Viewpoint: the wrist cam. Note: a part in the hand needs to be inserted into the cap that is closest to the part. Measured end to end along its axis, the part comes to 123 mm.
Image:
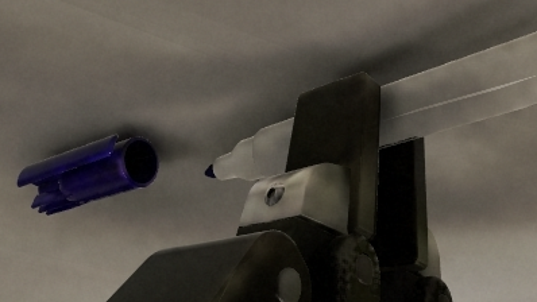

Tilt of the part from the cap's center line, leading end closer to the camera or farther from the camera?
Farther

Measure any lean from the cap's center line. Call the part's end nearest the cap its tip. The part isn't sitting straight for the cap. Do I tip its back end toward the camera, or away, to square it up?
Away

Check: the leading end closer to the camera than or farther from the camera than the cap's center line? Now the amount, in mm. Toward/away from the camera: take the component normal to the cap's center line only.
12 mm farther

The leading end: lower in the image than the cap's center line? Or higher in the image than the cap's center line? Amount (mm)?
9 mm lower

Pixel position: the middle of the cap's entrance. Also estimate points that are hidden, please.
(141, 161)

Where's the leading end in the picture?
(206, 173)

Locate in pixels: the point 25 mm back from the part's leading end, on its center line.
(262, 155)

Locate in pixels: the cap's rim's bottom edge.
(145, 183)

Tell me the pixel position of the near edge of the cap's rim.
(124, 165)

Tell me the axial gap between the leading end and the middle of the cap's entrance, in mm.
12

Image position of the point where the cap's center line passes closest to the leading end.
(174, 151)

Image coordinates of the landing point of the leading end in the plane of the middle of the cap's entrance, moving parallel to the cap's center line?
(174, 182)
